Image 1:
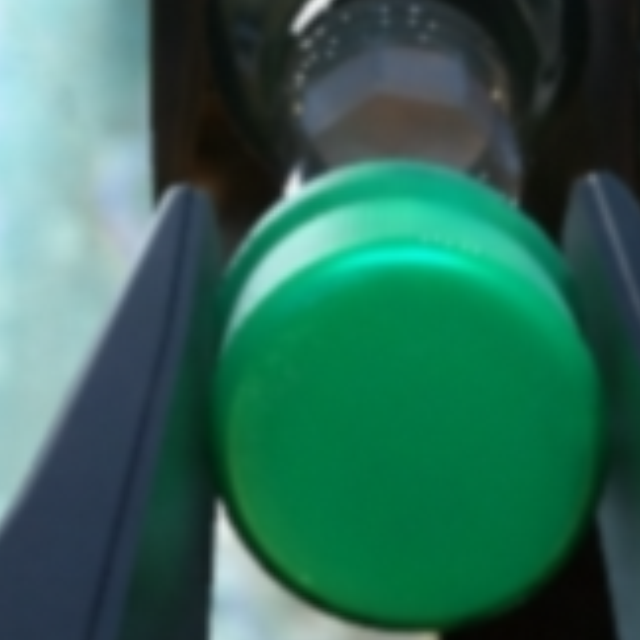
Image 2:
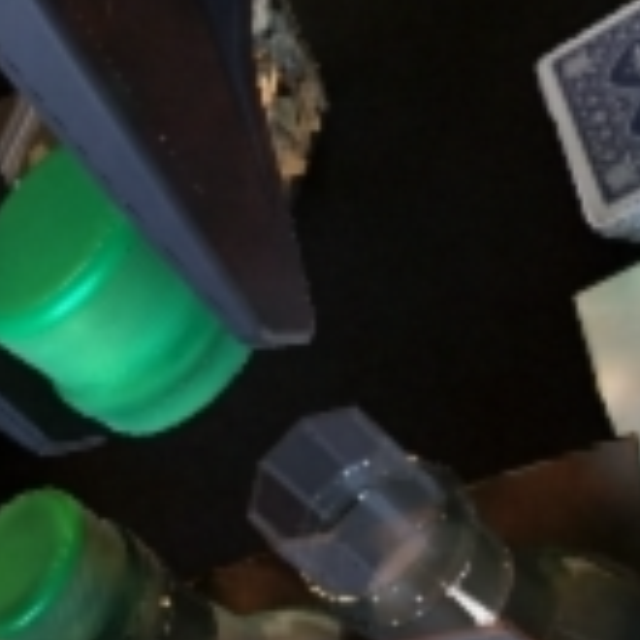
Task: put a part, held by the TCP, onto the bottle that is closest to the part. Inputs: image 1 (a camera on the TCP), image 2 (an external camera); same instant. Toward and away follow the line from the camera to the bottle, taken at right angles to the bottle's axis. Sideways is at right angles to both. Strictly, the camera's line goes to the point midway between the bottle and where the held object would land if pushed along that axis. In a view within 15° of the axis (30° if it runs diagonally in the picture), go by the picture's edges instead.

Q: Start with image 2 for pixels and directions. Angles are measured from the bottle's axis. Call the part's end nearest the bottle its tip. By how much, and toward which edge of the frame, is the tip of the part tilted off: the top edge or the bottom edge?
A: 3° toward the top edge

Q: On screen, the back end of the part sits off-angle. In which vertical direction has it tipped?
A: Down

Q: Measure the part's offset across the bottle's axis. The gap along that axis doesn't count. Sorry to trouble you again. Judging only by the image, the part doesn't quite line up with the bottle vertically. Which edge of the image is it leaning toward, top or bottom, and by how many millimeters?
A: Top, 1.6 mm

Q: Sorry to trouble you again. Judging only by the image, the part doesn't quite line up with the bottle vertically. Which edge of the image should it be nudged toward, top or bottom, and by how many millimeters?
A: Bottom, 1.6 mm

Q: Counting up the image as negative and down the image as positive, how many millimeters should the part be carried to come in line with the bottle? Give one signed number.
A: +1.6 mm
